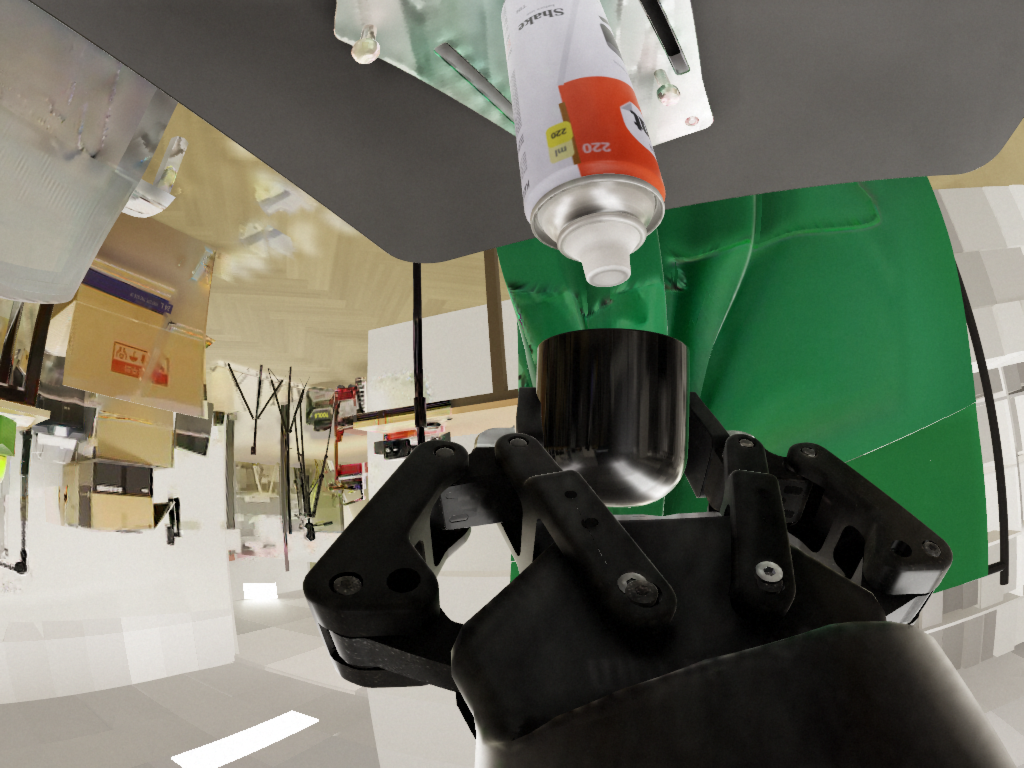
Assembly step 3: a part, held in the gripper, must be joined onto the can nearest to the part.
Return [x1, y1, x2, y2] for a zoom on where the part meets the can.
[440, 240, 730, 530]
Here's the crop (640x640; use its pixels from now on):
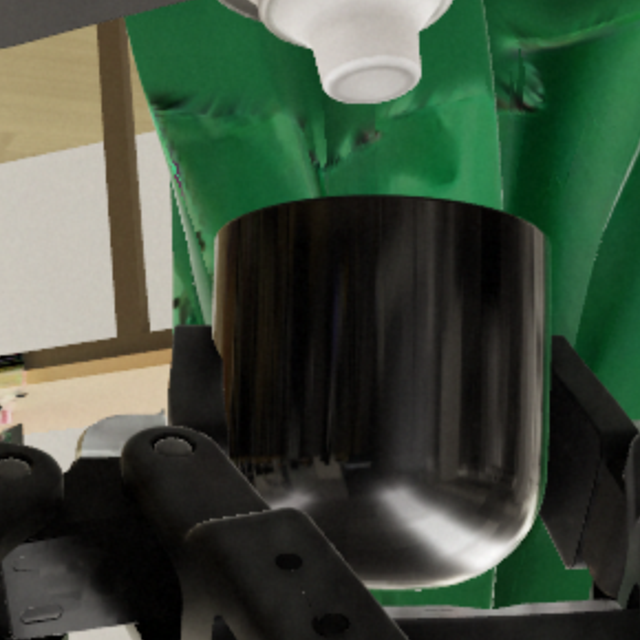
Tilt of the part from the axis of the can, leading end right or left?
right
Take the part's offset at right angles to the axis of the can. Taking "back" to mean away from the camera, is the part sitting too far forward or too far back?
too far back
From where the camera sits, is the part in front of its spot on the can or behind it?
behind
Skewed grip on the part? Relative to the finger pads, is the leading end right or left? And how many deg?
right, 2.5°
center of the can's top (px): x=372, y=85
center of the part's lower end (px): x=382, y=248
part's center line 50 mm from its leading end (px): x=372, y=568
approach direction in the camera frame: [-0.08, -0.97, 0.24]
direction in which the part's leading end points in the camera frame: [0.07, -0.98, 0.20]
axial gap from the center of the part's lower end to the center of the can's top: 23.2 mm
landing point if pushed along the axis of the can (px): x=362, y=115
